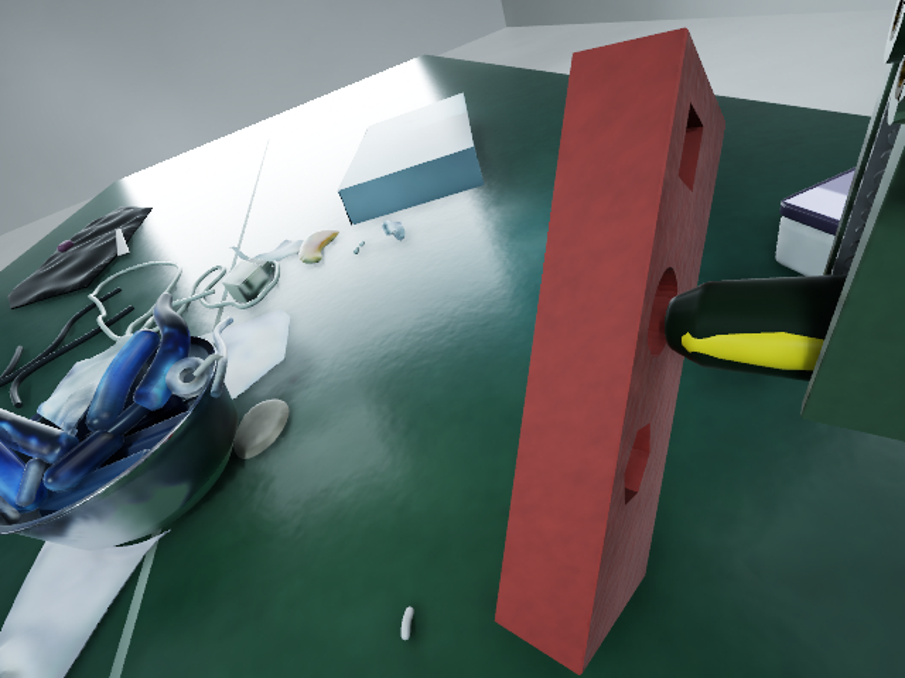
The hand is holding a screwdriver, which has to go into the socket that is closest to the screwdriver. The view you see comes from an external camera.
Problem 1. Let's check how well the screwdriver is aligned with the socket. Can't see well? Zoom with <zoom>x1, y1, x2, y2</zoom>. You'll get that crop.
<zoom>580, 130, 860, 410</zoom>
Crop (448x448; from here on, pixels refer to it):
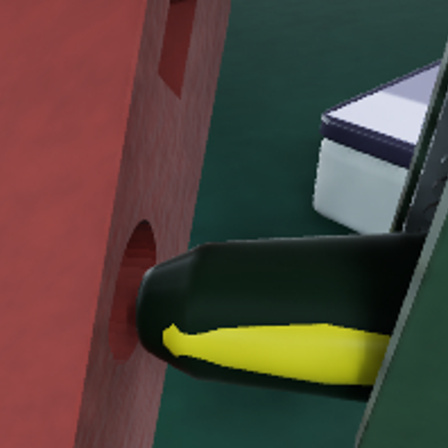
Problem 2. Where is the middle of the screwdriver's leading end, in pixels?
(139, 308)
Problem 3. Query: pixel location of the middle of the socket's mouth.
(134, 293)
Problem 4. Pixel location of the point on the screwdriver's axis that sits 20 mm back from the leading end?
(274, 314)
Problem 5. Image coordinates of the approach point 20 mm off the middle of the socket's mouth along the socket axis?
(268, 309)
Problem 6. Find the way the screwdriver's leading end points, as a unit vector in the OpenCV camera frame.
[-0.75, -0.07, 0.66]
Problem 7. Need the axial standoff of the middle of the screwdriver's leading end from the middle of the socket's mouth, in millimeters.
1.1
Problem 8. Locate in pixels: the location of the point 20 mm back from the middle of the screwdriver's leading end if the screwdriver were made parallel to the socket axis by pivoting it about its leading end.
(273, 326)
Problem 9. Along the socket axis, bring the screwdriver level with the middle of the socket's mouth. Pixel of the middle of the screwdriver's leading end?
(133, 308)
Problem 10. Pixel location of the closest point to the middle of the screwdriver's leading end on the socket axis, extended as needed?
(140, 294)
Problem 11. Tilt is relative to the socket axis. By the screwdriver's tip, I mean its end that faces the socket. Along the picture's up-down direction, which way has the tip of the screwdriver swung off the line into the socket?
Downward
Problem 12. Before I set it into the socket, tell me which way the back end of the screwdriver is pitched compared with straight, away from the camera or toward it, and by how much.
Toward the camera by 4°
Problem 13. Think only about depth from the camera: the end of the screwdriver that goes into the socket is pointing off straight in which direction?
Away from the camera
